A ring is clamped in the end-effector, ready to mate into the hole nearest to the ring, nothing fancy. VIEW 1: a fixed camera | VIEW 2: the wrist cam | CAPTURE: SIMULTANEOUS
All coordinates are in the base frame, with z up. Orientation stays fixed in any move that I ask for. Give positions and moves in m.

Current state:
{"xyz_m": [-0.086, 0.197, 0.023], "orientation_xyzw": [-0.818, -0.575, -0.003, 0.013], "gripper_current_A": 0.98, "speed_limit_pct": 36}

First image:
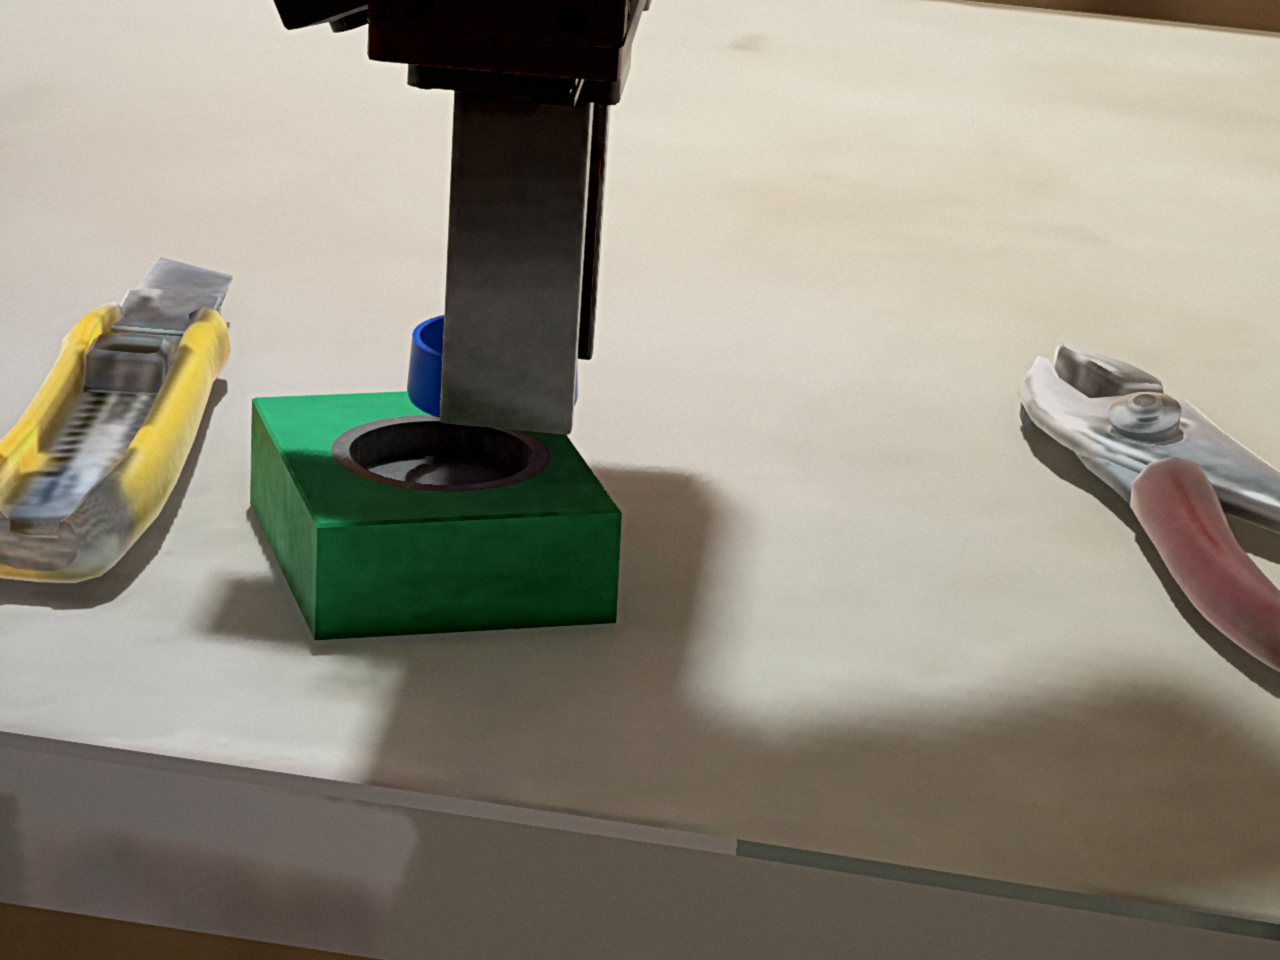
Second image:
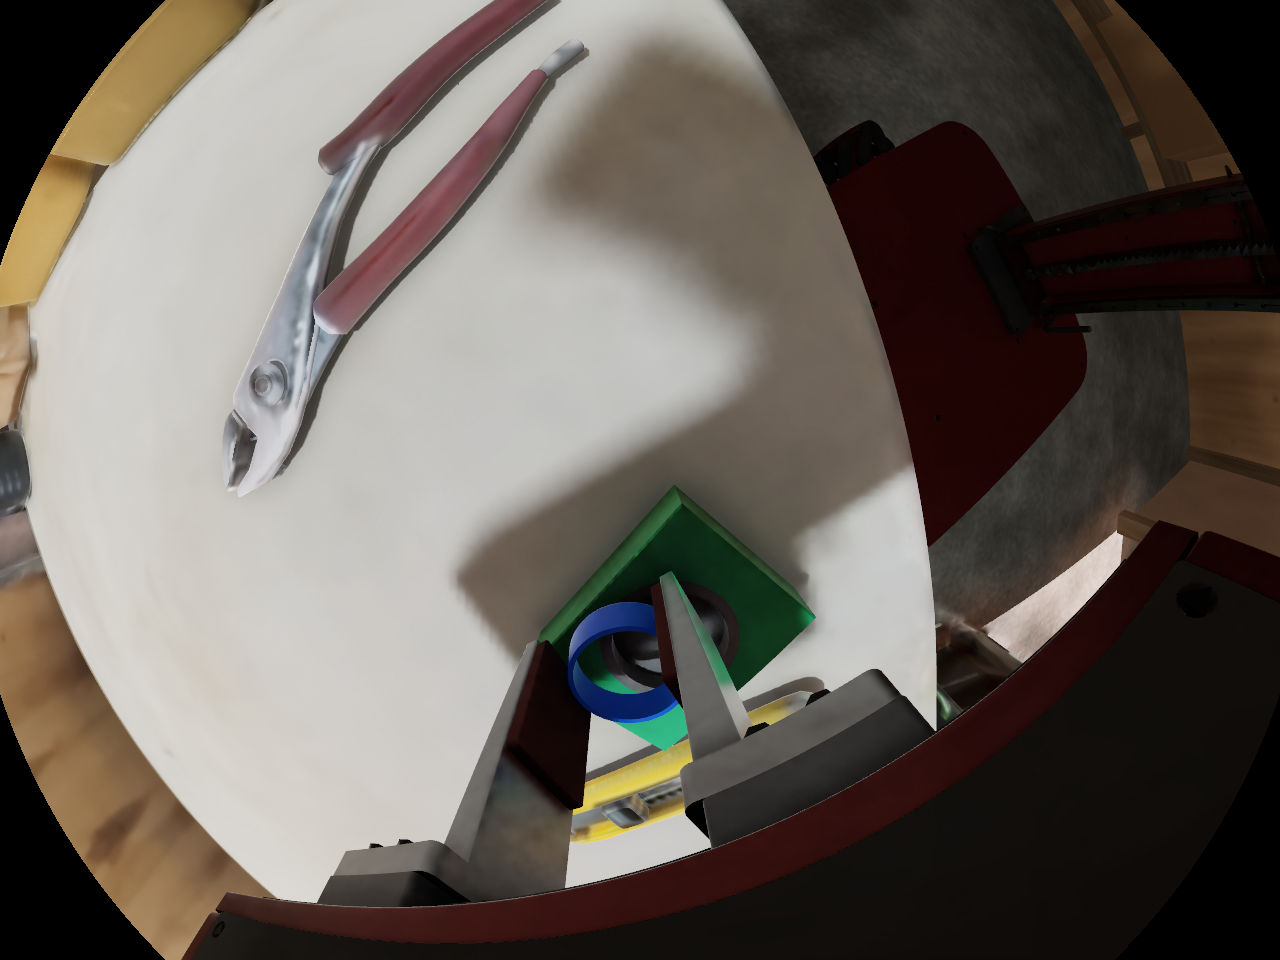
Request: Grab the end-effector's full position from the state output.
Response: [-0.086, 0.197, 0.023]

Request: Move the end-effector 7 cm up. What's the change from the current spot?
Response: [0.000, 0.000, 0.070]

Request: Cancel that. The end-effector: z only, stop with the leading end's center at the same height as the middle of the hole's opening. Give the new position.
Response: [-0.086, 0.197, 0.014]
